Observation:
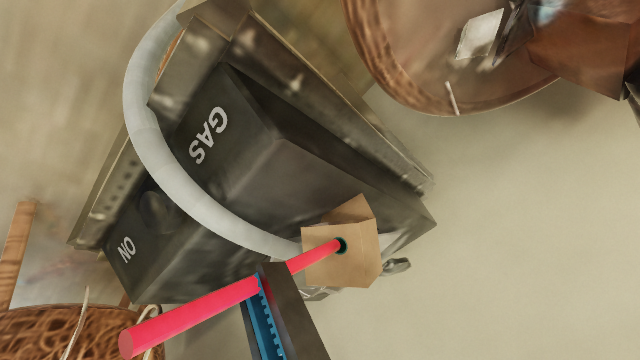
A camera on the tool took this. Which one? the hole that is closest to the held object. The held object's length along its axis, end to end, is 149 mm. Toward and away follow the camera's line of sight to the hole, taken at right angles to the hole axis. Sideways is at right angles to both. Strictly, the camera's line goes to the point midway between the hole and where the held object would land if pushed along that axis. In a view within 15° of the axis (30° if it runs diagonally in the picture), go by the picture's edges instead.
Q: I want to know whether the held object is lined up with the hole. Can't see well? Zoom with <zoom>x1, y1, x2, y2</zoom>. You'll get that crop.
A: <zoom>280, 180, 380, 280</zoom>
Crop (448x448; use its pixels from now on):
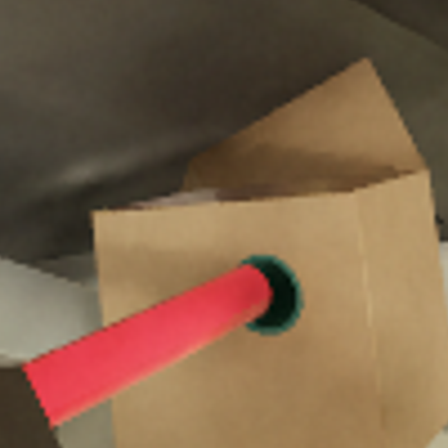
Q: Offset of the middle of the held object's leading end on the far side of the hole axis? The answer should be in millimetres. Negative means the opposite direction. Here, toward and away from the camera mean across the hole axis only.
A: 2.2
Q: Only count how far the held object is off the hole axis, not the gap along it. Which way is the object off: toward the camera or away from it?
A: Away from the camera, 2.2 mm.
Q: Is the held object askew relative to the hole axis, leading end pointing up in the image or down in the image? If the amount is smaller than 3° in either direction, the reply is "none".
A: none
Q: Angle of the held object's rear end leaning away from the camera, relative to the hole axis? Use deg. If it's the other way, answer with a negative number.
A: 0
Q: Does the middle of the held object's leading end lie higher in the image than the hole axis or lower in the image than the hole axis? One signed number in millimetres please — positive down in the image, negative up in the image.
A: -1.8
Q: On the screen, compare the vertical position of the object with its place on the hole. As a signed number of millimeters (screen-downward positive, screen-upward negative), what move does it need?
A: +1.8 mm
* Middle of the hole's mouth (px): (265, 294)
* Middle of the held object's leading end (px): (245, 292)
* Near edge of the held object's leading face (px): (268, 282)
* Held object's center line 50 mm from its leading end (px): (111, 356)
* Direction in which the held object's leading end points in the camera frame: [0.45, 0.06, 0.89]
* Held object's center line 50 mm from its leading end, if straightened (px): (107, 352)
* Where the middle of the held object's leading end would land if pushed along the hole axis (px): (251, 289)
